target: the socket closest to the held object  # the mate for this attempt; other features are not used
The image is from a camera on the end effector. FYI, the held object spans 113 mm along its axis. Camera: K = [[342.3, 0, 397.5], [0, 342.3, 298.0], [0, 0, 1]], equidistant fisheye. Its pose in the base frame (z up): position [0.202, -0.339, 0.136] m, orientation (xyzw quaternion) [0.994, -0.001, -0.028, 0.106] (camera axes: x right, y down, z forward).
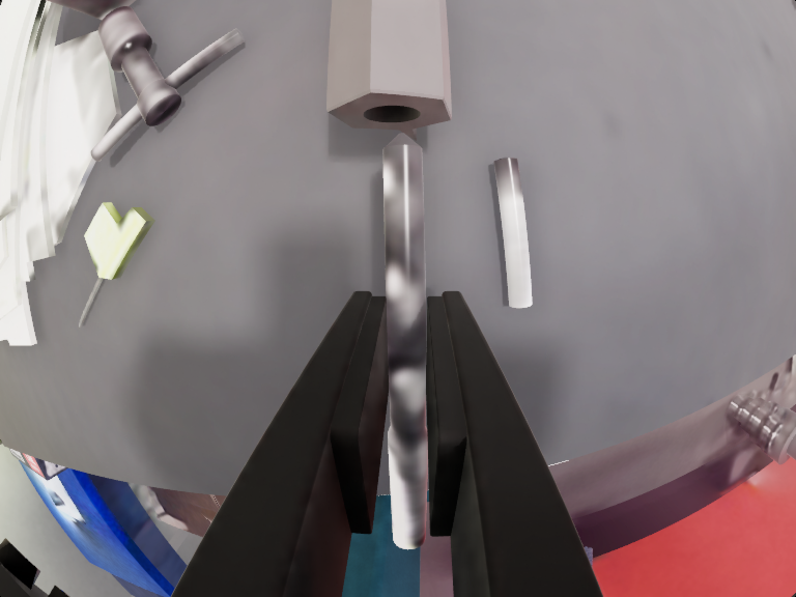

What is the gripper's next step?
Shift the held object 2.0 mm left and 1.5 mm closer to the camera. Then push it straight in.
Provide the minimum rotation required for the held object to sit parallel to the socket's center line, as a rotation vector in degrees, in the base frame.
[0, 0, -1]
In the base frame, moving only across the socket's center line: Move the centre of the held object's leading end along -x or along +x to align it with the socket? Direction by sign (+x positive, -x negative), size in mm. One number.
-1.9
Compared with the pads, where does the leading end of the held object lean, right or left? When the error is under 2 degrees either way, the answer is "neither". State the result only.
neither
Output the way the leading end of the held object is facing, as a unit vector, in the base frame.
[-0.02, 1.00, 0.00]
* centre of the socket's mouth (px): (391, 114)
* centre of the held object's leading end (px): (402, 133)
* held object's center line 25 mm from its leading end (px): (404, 253)
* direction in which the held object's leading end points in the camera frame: [-0.02, -0.98, -0.21]
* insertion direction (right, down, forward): [-0.01, -0.98, -0.21]
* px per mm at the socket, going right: 5.0
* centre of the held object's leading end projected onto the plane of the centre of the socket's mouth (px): (401, 116)
